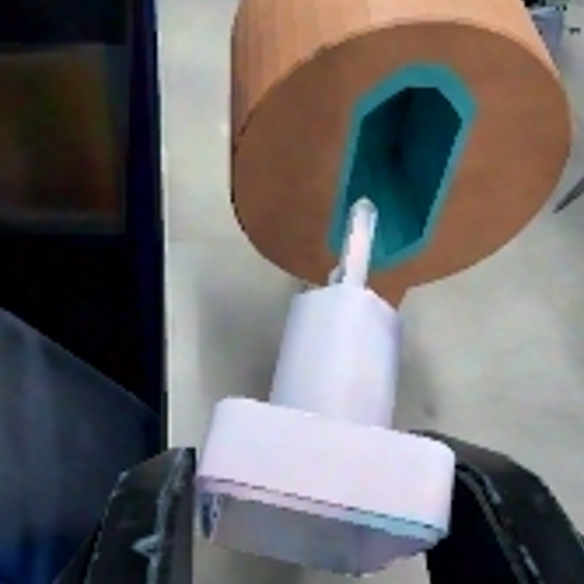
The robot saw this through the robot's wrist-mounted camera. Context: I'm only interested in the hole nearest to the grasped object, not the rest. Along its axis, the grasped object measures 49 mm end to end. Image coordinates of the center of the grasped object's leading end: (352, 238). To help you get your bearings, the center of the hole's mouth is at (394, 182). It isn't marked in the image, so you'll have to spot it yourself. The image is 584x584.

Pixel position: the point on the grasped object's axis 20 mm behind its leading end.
(332, 350)
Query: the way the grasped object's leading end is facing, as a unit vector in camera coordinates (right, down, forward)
[0.22, -0.90, 0.37]
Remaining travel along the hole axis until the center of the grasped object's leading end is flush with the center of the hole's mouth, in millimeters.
15.1 mm
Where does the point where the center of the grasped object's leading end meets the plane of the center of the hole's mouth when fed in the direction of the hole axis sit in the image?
(343, 176)
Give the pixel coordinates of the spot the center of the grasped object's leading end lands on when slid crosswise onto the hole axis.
(407, 244)
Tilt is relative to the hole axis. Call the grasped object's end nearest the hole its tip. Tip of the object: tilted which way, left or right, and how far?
15.7° to the right
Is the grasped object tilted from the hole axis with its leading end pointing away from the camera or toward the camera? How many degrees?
9.0° toward
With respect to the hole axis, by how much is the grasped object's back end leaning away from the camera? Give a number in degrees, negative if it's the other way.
9.0
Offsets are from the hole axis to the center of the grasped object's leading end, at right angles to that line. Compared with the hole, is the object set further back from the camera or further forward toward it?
Further forward
